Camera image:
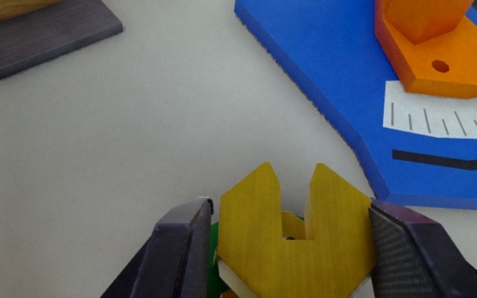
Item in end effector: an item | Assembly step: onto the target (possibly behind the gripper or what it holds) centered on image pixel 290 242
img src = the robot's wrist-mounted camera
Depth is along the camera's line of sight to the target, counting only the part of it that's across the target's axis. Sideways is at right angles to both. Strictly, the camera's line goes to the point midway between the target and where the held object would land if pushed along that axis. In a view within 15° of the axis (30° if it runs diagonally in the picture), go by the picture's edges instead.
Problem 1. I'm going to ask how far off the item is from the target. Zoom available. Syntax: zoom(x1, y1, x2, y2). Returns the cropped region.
zoom(180, 98, 380, 298)
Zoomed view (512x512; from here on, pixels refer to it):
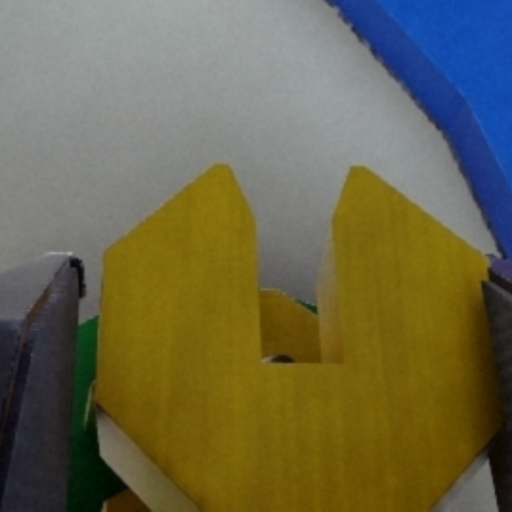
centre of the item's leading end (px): (287, 387)
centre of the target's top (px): (281, 370)
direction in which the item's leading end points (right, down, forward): [0.01, 0.61, 0.79]
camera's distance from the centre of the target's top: 11.5 cm
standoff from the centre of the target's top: 4.6 mm
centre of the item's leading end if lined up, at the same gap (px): (291, 352)
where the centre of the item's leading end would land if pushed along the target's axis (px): (277, 404)
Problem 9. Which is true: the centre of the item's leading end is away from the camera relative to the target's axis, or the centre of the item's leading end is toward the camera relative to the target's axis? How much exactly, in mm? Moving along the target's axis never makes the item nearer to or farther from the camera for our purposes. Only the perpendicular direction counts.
3.6 mm toward
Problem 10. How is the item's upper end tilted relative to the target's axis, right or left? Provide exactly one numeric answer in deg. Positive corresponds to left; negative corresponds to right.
+7
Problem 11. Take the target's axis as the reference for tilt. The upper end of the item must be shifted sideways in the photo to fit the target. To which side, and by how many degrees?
Right, 7°
